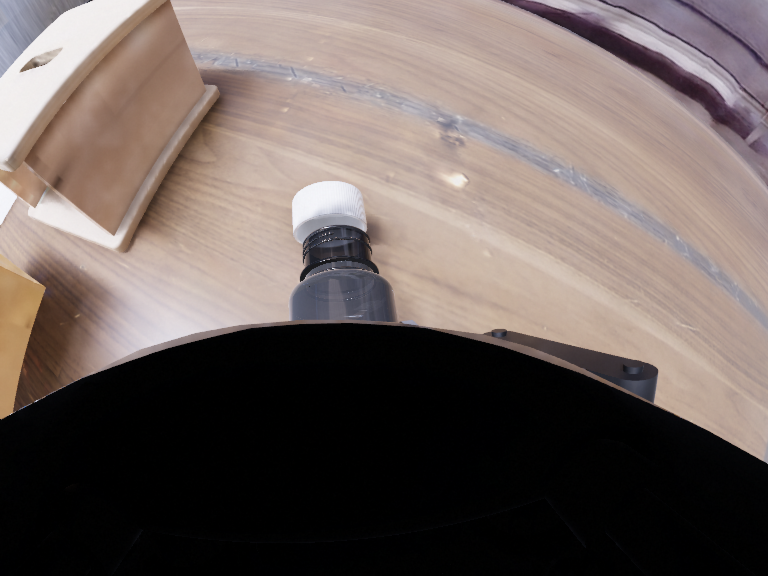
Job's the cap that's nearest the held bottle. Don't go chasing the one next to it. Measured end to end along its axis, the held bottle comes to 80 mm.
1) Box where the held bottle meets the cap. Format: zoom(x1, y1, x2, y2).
zoom(250, 180, 440, 370)
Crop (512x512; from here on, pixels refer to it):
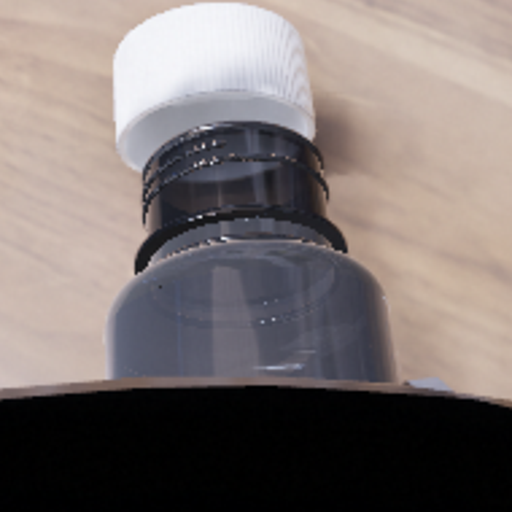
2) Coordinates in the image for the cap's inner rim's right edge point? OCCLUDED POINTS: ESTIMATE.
(308, 131)
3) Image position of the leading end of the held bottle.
(233, 172)
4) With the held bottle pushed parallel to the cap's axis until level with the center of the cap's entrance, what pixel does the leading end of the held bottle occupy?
(229, 134)
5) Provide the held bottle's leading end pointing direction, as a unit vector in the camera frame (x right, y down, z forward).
[-0.14, -0.89, 0.43]
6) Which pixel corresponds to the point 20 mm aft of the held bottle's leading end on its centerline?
(242, 272)
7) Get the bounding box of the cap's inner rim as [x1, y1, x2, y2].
[124, 93, 306, 181]
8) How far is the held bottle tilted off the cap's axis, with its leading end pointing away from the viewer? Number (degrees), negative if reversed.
+8
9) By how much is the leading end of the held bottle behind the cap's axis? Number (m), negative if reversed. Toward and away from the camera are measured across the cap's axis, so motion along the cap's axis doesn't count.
-0.0021
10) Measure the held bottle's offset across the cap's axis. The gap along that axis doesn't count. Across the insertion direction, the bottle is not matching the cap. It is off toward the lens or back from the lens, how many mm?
Toward the lens, 2.1 mm.
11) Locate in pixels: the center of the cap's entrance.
(216, 140)
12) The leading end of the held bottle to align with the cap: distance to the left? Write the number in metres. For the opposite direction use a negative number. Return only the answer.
+0.0024
